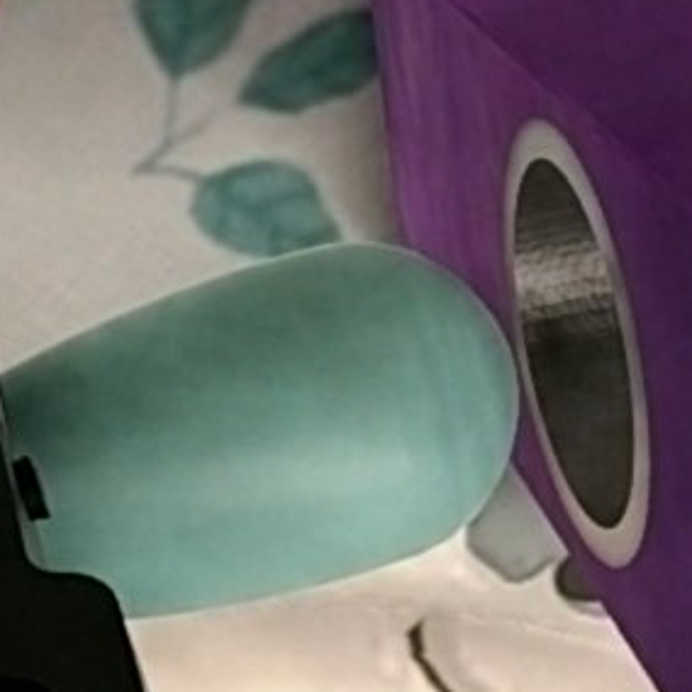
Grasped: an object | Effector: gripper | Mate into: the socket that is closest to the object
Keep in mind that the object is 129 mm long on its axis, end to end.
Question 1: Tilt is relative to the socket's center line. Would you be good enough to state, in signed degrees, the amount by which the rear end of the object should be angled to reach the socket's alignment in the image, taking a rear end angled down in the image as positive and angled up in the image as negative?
-5.2°
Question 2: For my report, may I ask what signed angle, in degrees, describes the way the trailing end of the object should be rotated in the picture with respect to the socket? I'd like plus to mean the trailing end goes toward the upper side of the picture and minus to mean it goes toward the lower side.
+5.2°
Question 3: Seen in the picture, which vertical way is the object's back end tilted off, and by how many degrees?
Down, 5.2°
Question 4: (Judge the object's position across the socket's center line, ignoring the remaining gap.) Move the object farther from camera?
Yes
